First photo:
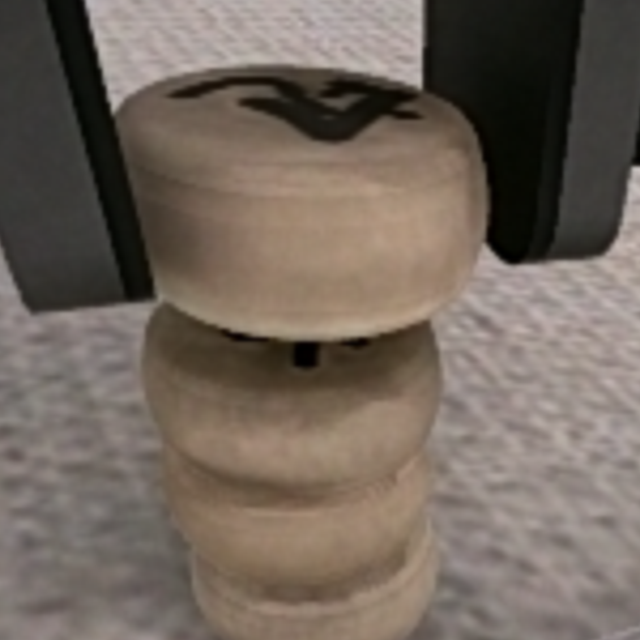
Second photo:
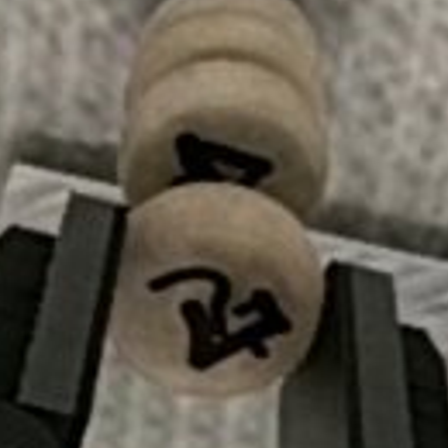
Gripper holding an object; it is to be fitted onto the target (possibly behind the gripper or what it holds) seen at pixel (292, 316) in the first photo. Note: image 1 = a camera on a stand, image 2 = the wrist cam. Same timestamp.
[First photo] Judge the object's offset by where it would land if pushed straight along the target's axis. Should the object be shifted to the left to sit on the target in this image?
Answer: Yes
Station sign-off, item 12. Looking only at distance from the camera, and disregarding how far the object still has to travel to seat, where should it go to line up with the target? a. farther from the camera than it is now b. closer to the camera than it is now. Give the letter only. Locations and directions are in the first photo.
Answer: a
